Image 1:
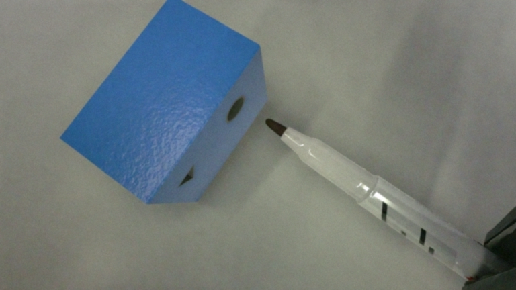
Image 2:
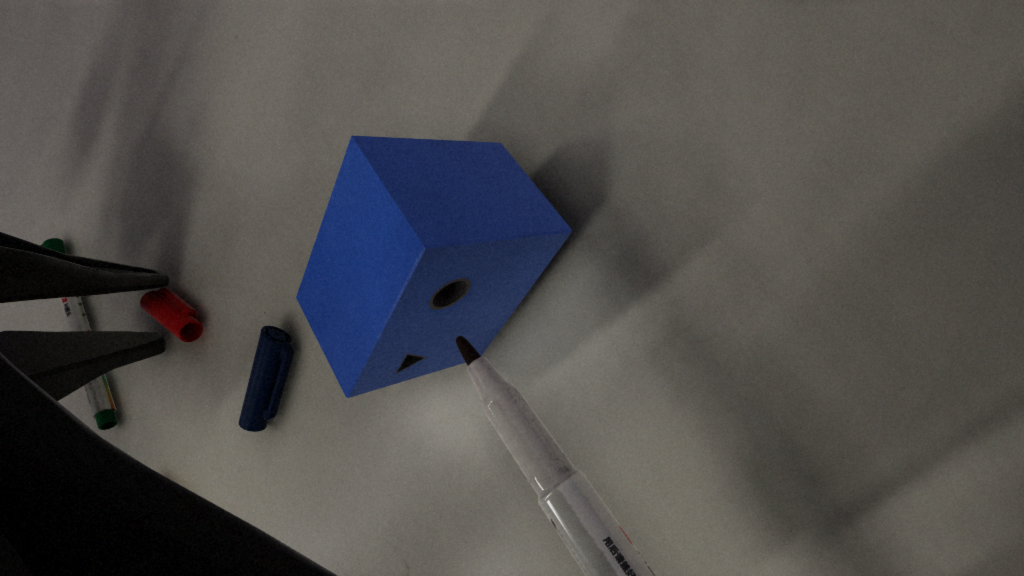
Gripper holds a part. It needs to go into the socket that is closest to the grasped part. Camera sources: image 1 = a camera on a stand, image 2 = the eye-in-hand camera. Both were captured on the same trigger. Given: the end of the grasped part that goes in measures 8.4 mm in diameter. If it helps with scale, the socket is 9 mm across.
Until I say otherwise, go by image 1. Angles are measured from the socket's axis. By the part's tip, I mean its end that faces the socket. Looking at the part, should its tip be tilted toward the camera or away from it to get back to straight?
away
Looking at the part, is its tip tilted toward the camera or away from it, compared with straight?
toward
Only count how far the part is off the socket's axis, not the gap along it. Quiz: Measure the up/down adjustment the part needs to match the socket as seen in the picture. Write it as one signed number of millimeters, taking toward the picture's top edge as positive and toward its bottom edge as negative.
-2.3 mm
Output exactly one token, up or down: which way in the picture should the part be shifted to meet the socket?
down
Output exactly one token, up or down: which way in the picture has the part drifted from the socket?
up
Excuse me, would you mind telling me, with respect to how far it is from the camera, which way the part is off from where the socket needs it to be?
Too near the camera
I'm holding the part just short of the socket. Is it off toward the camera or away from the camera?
It's off toward the camera.
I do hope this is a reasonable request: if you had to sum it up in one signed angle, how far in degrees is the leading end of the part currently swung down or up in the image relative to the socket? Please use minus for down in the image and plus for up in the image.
+2°
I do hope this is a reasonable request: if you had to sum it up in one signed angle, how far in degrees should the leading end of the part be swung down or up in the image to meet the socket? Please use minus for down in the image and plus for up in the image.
-2°
